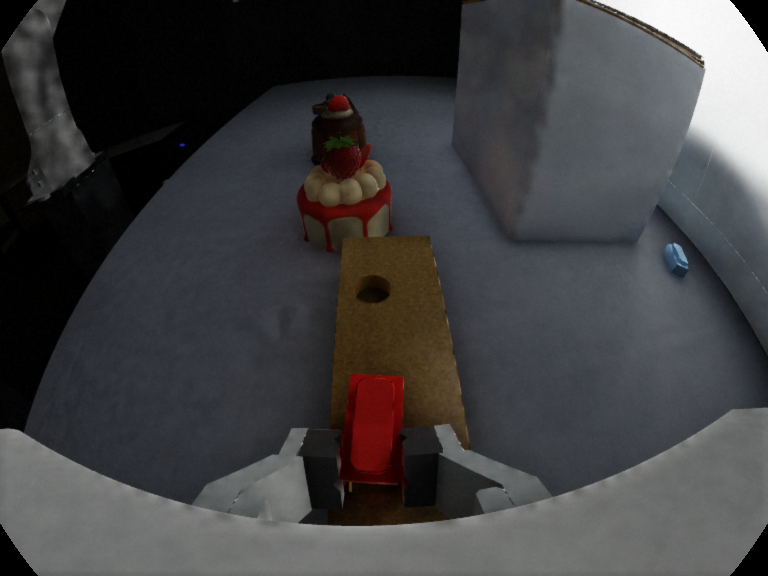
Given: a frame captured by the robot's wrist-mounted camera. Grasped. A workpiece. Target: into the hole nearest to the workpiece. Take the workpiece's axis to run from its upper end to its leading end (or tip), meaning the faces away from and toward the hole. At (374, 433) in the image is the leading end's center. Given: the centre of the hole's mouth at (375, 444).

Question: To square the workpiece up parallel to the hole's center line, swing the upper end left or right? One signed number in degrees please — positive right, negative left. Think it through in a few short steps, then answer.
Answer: Leading end at (374, 433)
10 mm back along its center line: (373, 426)
If it were straight, that would be at (372, 423)
The difference has a component of 0.6 px right
At about 3.64 px/mm, that's 0.6 / 3.64 = 0.2 mm
Its upper end leans asin(0.2 / 10) = 1° that way, so its leading end points left
Final answer: -1
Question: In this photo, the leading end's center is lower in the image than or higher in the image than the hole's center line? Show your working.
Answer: Leading end at (374, 433), hole at (375, 444)
Gap along the axis ≈ 10.9 mm
Pushed straight in, it lands at (375, 441)
Its miss has a component of 2.4 px toward the top of the picture
Scale that way ≈ 2.79 px/mm
Offset = 2.4 / 2.79 = 0.9 mm
Final answer: higher
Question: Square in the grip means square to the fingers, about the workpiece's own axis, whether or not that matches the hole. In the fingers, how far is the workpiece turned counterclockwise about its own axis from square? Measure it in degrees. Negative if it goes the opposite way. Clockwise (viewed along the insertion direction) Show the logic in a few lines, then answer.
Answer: Across its leading end, its midline runs from (348, 431) to (400, 434)
Square in the fingers, that would run from (347, 433) to (400, 432)
So it's rolled about 6° clockwise
Final answer: -6
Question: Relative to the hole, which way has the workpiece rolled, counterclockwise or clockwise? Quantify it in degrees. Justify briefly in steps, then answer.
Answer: Across its leading end, its midline runs from (348, 431) to (400, 434)
Matched to the hole, that would run from (347, 433) to (400, 432)
So it's rolled about 5° clockwise
Final answer: 5 deg clockwise
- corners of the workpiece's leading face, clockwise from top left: (352, 384), (402, 387), (398, 485), (343, 481)
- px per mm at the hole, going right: 3.0
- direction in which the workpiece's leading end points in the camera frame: [0.00, 0.62, 0.79]
